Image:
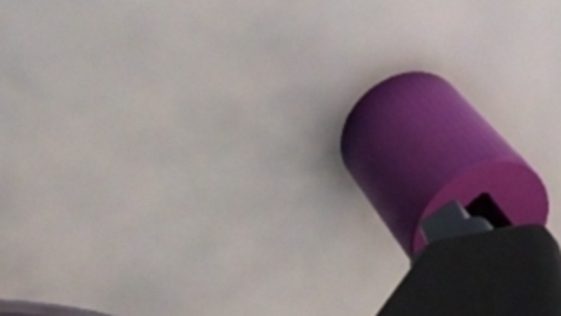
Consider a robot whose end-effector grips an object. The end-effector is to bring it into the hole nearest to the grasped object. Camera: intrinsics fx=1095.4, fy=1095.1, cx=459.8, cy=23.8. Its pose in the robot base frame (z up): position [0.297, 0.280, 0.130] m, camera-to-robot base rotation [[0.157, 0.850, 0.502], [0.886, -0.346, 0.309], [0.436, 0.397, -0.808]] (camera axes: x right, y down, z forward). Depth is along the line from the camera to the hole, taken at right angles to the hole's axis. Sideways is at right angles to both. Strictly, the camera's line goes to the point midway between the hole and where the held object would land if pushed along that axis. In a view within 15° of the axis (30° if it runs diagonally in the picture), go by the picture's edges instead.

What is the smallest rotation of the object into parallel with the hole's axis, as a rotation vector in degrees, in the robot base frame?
[-9, -3, 0]
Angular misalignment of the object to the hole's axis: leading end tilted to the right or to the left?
right
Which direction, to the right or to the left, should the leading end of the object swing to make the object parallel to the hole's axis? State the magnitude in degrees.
9° left
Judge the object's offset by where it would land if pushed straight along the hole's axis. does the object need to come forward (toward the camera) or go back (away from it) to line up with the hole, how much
back, 9.1 mm
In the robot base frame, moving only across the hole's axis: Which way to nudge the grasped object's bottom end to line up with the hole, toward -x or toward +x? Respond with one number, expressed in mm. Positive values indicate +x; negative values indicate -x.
7.4
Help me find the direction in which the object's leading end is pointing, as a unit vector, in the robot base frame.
[-0.06, 0.15, -0.99]
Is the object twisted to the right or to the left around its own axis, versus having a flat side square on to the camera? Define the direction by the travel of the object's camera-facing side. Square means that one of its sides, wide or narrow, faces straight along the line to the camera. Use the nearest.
left
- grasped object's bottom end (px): (452, 230)
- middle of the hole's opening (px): (483, 227)
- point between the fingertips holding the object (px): (525, 274)
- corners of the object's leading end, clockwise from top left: (416, 223), (454, 197), (487, 236), (451, 261)
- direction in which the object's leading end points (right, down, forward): [-0.31, -0.49, 0.81]
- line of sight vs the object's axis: 45°
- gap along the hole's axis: 6.2 mm
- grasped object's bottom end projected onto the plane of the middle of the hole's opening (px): (431, 203)
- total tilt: 9°
